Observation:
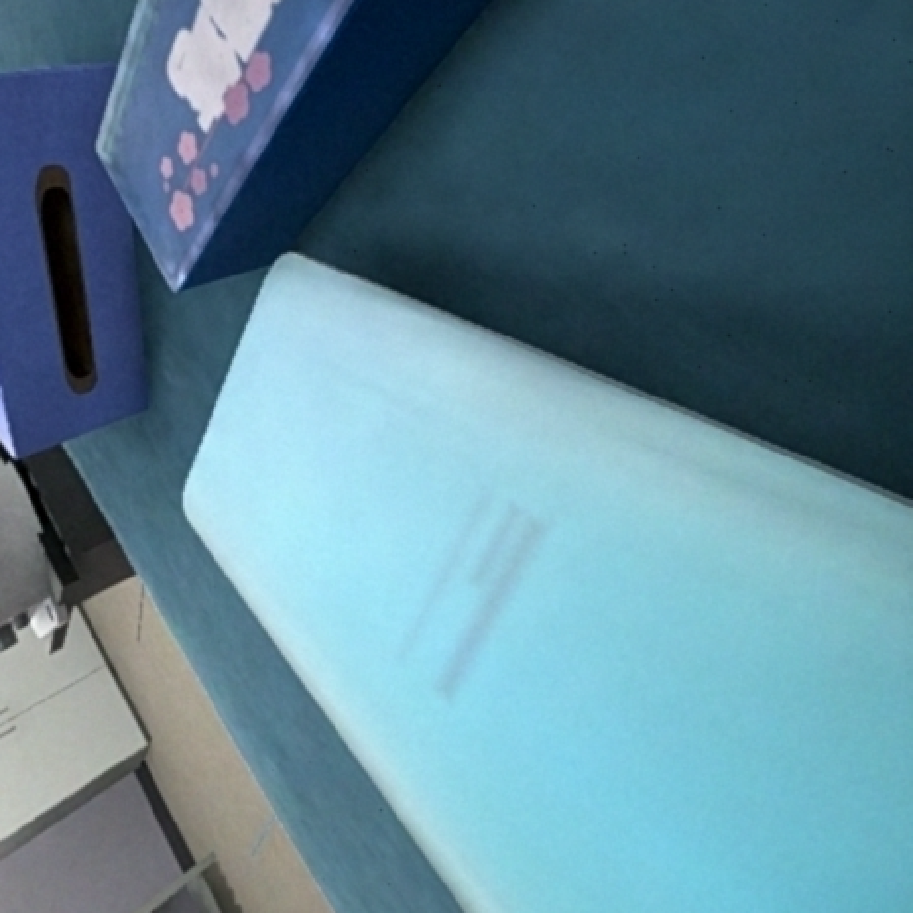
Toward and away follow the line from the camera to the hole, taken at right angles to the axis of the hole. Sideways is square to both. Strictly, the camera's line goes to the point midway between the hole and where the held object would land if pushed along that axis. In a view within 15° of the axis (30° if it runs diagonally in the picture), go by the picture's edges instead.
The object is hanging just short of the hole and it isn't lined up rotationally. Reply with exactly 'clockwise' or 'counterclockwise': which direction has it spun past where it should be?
clockwise

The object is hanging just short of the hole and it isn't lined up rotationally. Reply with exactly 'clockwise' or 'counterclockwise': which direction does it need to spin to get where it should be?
counterclockwise

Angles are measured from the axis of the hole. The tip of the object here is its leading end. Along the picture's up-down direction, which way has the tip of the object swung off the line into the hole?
Upward

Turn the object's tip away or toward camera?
toward

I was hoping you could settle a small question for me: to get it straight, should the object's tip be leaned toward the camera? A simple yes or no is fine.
Yes

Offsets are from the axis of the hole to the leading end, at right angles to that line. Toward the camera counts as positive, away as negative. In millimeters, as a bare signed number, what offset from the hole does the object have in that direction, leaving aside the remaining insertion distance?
2

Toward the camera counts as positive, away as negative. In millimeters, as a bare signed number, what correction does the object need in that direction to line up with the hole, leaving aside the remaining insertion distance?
-2

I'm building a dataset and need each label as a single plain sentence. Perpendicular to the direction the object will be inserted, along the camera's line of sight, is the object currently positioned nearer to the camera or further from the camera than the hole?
It is positioned nearer to the camera.
